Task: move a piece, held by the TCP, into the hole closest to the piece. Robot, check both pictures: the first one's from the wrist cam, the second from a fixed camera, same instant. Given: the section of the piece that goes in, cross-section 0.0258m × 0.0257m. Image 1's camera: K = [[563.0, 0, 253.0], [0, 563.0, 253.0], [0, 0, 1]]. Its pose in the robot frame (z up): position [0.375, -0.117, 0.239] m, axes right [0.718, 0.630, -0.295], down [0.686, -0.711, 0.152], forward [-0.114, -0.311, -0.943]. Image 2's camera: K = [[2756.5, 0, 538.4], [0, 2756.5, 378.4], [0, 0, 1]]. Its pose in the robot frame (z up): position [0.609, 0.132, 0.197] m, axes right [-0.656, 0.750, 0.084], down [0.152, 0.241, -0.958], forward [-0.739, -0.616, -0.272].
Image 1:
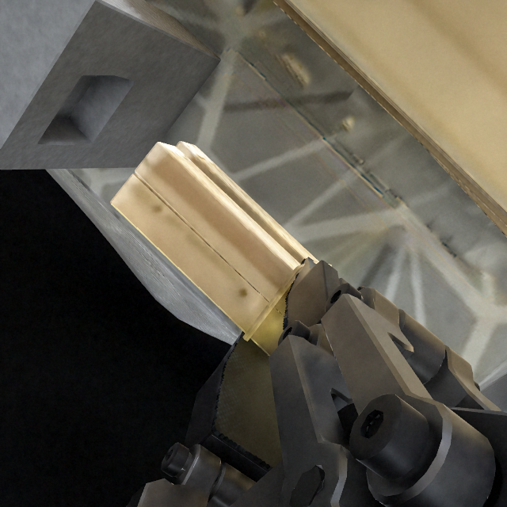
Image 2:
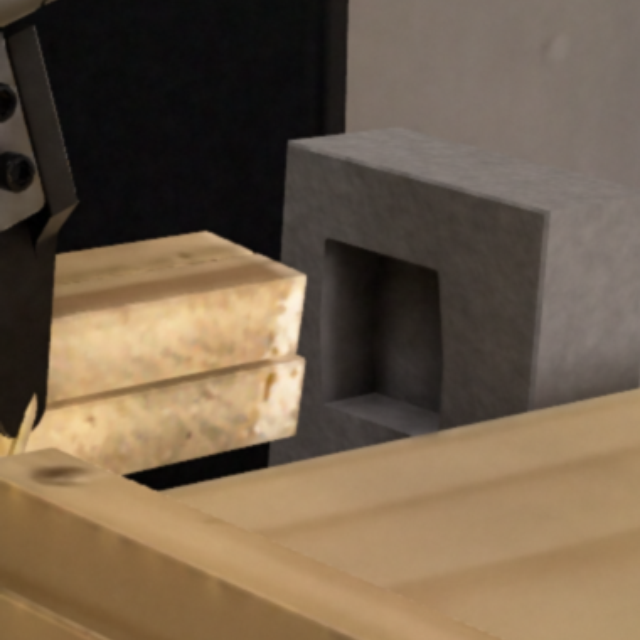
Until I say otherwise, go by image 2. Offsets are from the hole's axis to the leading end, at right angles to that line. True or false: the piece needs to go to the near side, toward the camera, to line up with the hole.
False
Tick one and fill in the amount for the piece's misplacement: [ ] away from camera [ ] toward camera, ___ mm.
Toward camera, 5 mm
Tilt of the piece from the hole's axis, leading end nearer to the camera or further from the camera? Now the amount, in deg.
Further, 0.4 degrees
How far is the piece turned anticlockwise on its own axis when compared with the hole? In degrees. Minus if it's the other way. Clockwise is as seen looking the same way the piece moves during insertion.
-5.4
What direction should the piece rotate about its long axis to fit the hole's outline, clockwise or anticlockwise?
Anticlockwise
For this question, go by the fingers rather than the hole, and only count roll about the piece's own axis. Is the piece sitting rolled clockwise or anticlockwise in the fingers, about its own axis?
Clockwise
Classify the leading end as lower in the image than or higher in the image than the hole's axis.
Higher
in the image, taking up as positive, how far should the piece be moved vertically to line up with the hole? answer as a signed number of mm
-5 mm
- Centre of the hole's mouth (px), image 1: x=88, y=111
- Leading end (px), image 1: x=153, y=171
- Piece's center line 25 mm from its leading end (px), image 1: x=211, y=226
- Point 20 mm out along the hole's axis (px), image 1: x=131, y=151
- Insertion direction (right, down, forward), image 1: [-0.72, -0.69, 0.11]
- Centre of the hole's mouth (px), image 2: x=380, y=339
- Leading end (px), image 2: x=252, y=331
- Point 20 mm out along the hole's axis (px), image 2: x=294, y=357
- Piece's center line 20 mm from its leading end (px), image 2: x=157, y=349
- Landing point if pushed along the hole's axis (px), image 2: x=395, y=303
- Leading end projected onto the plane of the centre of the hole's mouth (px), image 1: x=80, y=102
